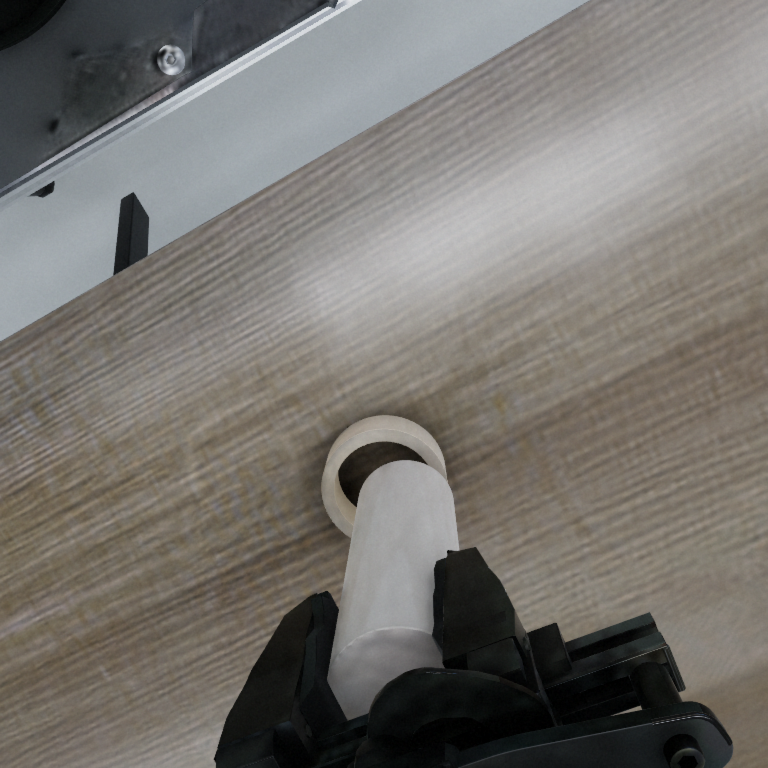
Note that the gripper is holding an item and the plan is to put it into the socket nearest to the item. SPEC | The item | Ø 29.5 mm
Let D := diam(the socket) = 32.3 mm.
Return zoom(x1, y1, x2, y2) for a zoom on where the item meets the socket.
zoom(170, 380, 520, 730)
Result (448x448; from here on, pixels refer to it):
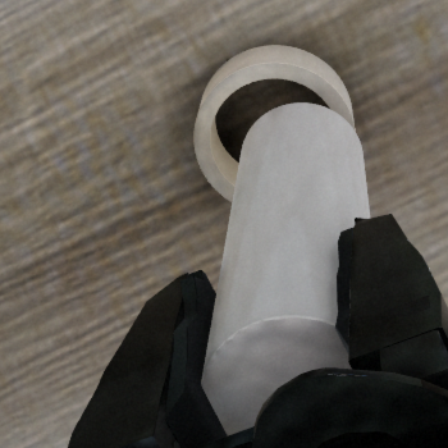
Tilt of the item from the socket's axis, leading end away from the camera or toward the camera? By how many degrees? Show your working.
If it were straight, the item would be seen about 23° from end-on
It's seen about 24° from end-on
Its tail end leans 24 - 23 = 1° away from the camera, so its leading end points toward the camera
So: 1° toward
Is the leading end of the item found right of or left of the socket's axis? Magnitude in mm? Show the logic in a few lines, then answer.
Leading end at (301, 159), socket at (274, 140)
Gap along the axis ≈ 12.5 mm
Pushed straight in, it lands at (301, 140)
Its miss has a component of 27.2 px right
Scale that way ≈ 3.96 px/mm
Offset = 27.2 / 3.96 = 6.9 mm
So: 6.9 mm right
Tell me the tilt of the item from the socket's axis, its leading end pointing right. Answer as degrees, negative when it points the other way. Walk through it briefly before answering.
Leading end at (301, 159)
50 mm back along its center line: (298, 264)
If it were straight, that would be at (302, 259)
The difference has a component of 3.8 px left
At about 5.16 px/mm, that's 3.8 / 5.16 = 0.7 mm
Its tail end leans asin(0.7 / 50) = 1° that way, so its leading end points right
So: 1
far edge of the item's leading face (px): (300, 215)
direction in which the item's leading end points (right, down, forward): [0.04, -0.26, 0.96]
